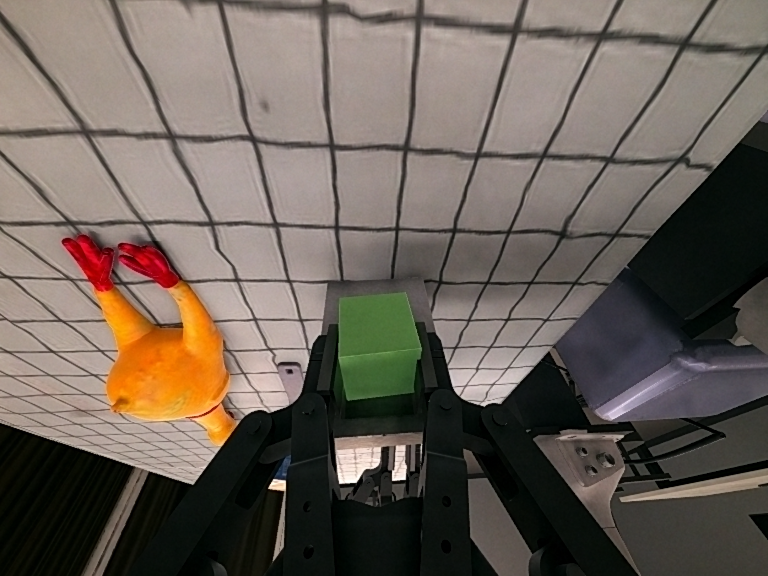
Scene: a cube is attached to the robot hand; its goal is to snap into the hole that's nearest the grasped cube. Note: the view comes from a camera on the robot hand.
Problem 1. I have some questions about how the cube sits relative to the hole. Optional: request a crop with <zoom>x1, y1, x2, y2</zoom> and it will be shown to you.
<zoom>300, 280, 480, 460</zoom>
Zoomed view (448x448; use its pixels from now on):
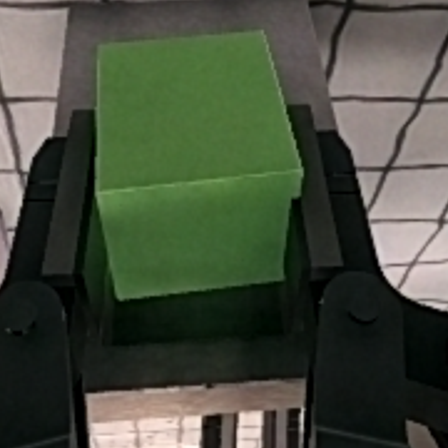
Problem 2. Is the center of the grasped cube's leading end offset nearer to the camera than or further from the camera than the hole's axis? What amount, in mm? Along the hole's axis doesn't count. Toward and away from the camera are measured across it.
further, 4 mm
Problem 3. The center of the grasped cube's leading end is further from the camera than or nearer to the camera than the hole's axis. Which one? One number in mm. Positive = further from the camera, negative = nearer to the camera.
4
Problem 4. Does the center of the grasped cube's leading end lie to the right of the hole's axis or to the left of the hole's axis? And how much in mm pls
right, 1 mm
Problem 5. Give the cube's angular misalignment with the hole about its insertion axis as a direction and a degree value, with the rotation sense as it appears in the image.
anticlockwise 3 deg
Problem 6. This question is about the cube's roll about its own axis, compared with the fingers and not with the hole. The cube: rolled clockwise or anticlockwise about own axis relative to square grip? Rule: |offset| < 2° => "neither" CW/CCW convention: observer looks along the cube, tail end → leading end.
anticlockwise
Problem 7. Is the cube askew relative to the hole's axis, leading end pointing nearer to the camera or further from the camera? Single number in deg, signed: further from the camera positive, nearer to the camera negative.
-6
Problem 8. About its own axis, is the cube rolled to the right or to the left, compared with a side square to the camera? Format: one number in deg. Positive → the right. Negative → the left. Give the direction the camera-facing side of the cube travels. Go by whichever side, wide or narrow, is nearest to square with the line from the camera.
4
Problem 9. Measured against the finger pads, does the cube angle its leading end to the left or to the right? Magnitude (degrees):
0°
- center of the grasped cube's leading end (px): (194, 211)
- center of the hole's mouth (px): (193, 244)
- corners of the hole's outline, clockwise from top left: (110, 170), (267, 160), (292, 334), (101, 347)
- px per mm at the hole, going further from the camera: 4.3
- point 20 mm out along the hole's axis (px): (189, 199)
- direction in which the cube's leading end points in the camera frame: [0.01, 0.77, 0.64]
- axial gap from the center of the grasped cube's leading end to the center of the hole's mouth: 7 mm
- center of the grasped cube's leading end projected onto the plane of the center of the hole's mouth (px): (195, 225)
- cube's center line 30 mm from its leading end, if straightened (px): (189, 133)
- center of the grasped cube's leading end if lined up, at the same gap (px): (192, 230)
